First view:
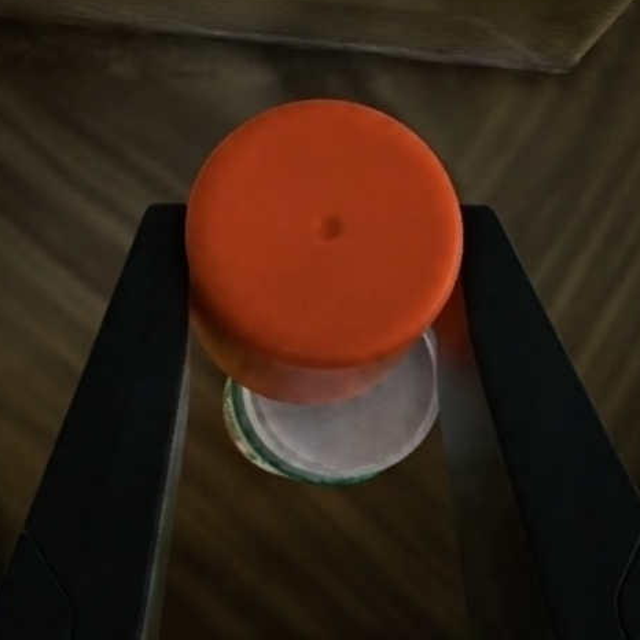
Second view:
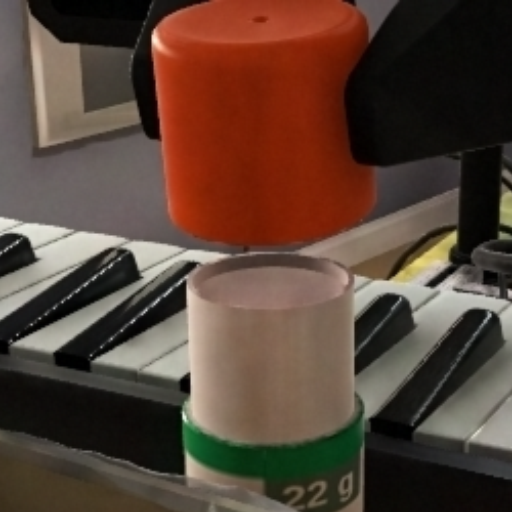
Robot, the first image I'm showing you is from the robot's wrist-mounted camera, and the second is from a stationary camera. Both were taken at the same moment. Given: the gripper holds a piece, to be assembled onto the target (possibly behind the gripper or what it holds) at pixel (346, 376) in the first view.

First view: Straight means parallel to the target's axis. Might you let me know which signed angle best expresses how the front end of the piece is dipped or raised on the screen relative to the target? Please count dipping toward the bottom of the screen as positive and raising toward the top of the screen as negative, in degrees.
+6°

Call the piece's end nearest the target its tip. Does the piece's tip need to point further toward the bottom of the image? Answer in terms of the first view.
No

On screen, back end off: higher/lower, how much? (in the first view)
Higher, 6°

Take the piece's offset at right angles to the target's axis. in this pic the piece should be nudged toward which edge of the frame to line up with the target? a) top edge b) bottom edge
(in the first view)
b

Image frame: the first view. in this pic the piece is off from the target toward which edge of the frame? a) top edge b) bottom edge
a

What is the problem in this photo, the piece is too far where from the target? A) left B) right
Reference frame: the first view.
A

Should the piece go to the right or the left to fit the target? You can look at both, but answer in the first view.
It should go to the right.
